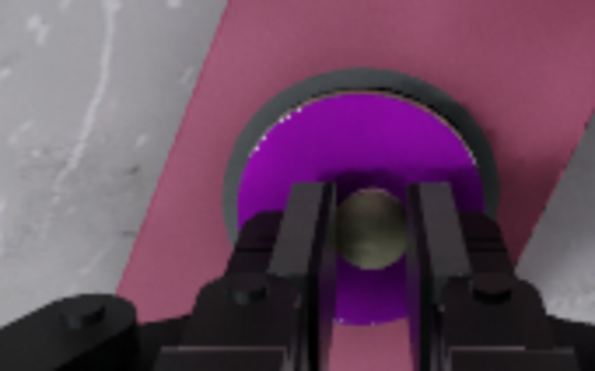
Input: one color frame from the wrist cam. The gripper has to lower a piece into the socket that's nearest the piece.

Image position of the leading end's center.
(361,206)
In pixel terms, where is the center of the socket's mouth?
(362,201)
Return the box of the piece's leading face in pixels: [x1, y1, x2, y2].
[240, 89, 482, 315]
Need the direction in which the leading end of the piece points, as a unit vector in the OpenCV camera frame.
[-0.01, -0.29, 0.96]
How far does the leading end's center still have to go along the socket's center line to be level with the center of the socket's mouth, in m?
0.005 m
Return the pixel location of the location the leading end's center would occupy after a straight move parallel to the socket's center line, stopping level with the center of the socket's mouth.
(360,195)
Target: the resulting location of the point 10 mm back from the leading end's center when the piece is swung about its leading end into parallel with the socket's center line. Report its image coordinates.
(363,229)
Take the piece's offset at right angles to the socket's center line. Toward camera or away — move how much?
1 mm away from the camera.
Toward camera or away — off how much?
1 mm toward the camera.
